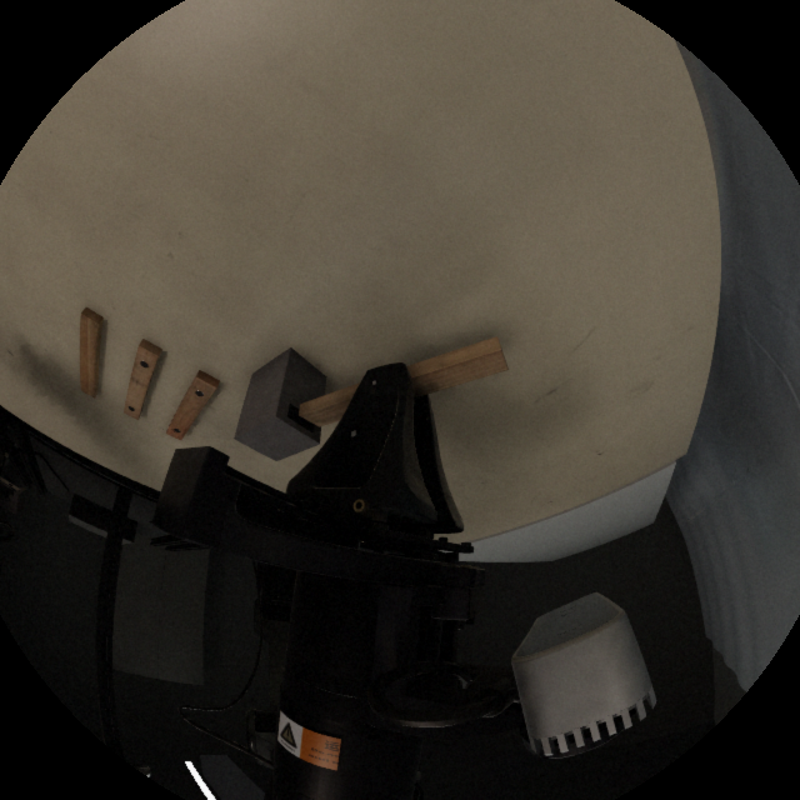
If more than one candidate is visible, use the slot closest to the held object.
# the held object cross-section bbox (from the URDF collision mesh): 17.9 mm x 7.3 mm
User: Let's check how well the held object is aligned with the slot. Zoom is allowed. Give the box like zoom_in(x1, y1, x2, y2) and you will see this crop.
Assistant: zoom_in(270, 350, 400, 480)
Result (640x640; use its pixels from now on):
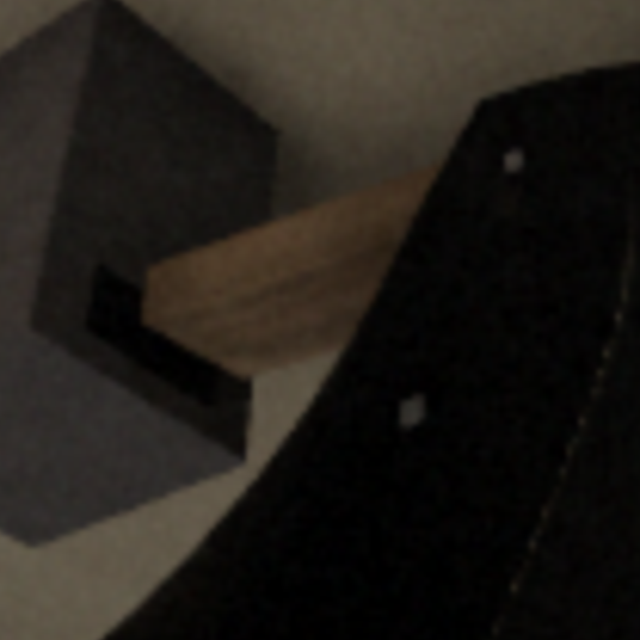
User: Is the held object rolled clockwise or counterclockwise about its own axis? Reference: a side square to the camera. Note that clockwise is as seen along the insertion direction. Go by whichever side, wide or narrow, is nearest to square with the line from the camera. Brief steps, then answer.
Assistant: Across its leading end, its midline runs from (193, 353) to (197, 297)
Square to the camera, that would run from (205, 354) to (185, 295)
So it's rolled about 34° clockwise
=> Clockwise
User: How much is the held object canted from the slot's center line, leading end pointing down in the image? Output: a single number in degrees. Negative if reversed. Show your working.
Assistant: Leading end at (195, 324)
20 mm back along its center line: (332, 279)
If it were straight, that would be at (324, 263)
The difference has a component of 17.9 px down in the image
At about 9.2 px/mm, that's 17.9 / 9.2 = 1.9 mm
Its back end leans asin(1.9 / 20) = 5° that way, so its leading end points up in the image
=> -5
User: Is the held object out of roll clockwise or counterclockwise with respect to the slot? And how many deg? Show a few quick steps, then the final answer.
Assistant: Across its leading end, its midline runs from (193, 353) to (197, 297)
Matched to the slot, that would run from (190, 351) to (200, 298)
So it's rolled about 7° counterclockwise
=> 7° counterclockwise
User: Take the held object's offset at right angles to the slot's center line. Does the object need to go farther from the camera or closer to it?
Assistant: Closer to the camera, by 5.3 mm.
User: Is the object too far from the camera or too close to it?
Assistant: Too far from the camera, by 5.3 mm.
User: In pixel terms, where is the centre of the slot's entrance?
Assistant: (155, 336)
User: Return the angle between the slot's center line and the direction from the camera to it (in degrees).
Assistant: 50
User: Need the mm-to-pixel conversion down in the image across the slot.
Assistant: 8.8
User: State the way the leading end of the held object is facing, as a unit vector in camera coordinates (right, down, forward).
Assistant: [-0.89, 0.27, 0.36]
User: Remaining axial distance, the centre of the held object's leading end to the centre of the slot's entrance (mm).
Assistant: 1.8 mm
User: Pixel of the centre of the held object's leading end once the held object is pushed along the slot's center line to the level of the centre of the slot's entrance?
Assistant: (184, 330)
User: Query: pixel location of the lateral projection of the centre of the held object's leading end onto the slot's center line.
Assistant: (166, 331)
